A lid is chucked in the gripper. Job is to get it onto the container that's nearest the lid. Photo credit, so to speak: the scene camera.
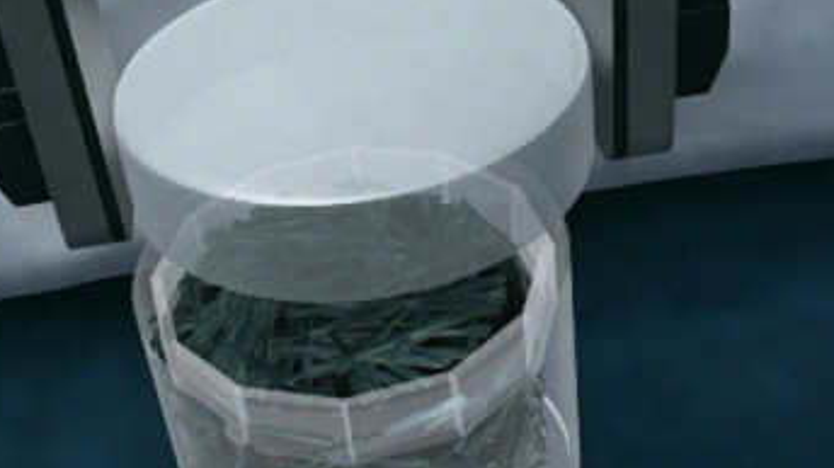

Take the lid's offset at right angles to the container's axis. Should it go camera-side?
Yes.
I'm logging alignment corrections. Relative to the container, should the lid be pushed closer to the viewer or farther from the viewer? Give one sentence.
It should be pushed closer to the viewer.
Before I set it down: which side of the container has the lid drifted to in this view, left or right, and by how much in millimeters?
Right, 3 millimeters
